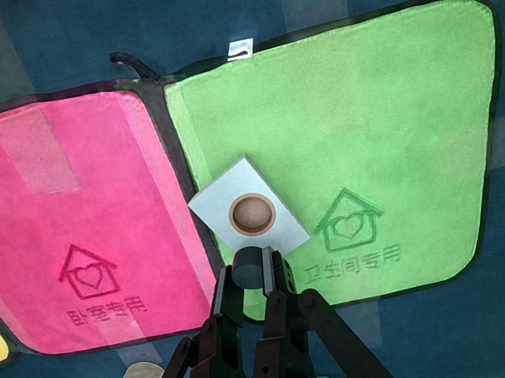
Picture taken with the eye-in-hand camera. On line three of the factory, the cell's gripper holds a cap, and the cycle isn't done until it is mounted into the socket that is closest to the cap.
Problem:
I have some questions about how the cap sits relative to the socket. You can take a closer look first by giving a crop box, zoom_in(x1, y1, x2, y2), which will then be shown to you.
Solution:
zoom_in(190, 180, 340, 330)
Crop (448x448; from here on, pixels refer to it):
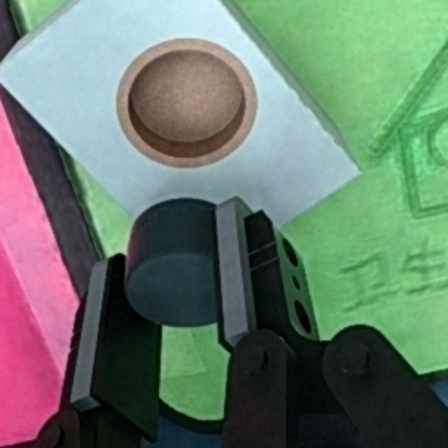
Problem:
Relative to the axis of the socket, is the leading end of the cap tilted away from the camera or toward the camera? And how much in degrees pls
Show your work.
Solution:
Leading end at (185, 235)
10 mm back along its center line: (185, 268)
If it were straight, that would be at (186, 260)
The difference has a component of 8.0 px away from the camera
At about 3.42 px/mm, that's 8.0 / 3.42 = 2.3 mm
Its rear end leans asin(2.3 / 10) = 13° that way, so its leading end points toward the camera
=> Toward, 13 degrees
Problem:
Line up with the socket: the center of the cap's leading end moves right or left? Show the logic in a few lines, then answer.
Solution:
Leading end at (185, 235), socket at (186, 105)
Gap along the axis ≈ 30.3 mm
Pushed straight in, it lands at (185, 175)
Its miss has a component of 2.3 px left
Scale that way ≈ 3.3 px/mm
Offset = 2.3 / 3.3 = 0.7 mm
=> Right
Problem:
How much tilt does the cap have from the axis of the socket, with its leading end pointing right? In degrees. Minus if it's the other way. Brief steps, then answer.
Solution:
Leading end at (185, 235)
10 mm back along its center line: (185, 268)
If it were straight, that would be at (186, 260)
The difference has a component of 0.8 px left
At about 4.04 px/mm, that's 0.8 / 4.04 = 0.2 mm
Its rear end leans asin(0.2 / 10) = 1° that way, so its leading end points right
=> 1
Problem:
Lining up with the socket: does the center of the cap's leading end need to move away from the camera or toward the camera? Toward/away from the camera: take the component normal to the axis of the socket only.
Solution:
Toward
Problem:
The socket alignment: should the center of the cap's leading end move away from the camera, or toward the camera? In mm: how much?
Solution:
Toward, 23.6 mm
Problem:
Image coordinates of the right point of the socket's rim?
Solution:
(246, 104)
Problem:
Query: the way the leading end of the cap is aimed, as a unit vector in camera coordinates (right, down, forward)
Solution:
[0.01, -0.51, 0.86]
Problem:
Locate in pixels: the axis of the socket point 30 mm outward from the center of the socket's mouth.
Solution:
(187, 154)
